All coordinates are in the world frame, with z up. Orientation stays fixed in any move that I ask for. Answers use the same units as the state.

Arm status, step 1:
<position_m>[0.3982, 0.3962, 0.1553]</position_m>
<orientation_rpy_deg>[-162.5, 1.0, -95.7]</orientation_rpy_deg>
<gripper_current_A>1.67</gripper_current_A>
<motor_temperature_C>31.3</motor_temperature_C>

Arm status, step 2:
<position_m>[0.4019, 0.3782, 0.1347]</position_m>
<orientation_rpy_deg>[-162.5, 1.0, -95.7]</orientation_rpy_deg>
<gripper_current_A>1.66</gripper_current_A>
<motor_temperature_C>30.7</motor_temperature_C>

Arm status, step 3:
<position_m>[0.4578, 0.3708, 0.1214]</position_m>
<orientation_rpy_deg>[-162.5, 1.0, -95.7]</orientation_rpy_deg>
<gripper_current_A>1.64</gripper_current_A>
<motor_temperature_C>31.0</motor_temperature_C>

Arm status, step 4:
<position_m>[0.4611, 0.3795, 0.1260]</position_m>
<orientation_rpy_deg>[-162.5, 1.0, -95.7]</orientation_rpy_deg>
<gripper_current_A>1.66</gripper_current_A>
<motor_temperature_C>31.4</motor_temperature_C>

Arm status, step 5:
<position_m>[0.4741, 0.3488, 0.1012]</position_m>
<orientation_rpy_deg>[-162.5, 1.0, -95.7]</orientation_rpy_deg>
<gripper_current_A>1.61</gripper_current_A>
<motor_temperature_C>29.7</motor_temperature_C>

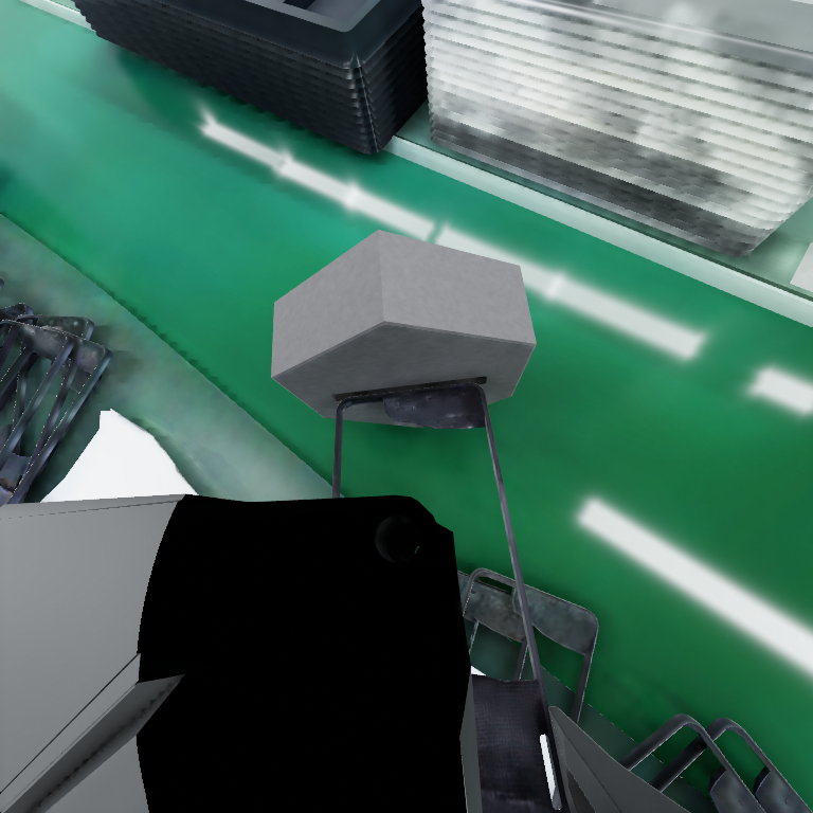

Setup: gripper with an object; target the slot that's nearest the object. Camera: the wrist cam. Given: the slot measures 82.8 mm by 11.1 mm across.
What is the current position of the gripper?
[0.4741, 0.3488, 0.1012]

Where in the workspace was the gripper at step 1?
[0.3982, 0.3962, 0.1553]

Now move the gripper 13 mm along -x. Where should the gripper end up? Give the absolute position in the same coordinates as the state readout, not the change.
[0.4611, 0.3488, 0.1012]
